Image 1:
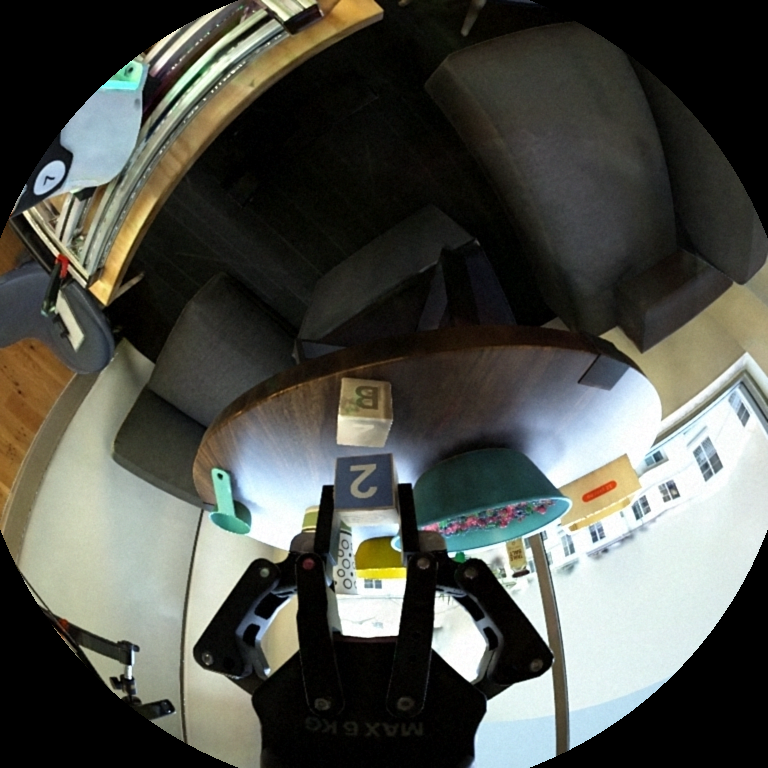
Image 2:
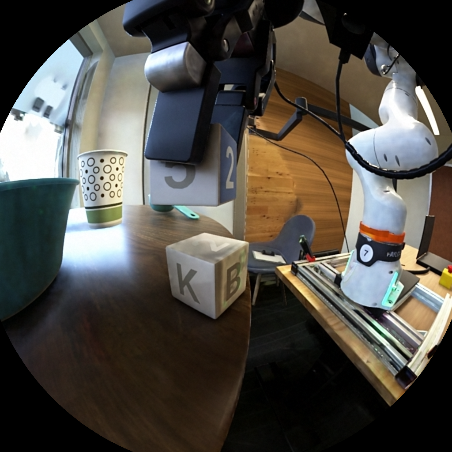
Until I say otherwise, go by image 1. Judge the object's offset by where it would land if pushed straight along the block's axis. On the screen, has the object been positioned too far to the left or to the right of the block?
It has been positioned too far to the right.
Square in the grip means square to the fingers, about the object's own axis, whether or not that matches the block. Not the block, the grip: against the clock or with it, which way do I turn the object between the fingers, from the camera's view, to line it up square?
with
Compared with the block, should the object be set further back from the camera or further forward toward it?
Further forward
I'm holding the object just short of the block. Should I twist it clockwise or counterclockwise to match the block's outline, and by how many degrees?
Clockwise, 18 degrees.
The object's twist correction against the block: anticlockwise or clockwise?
The twist correction is clockwise.
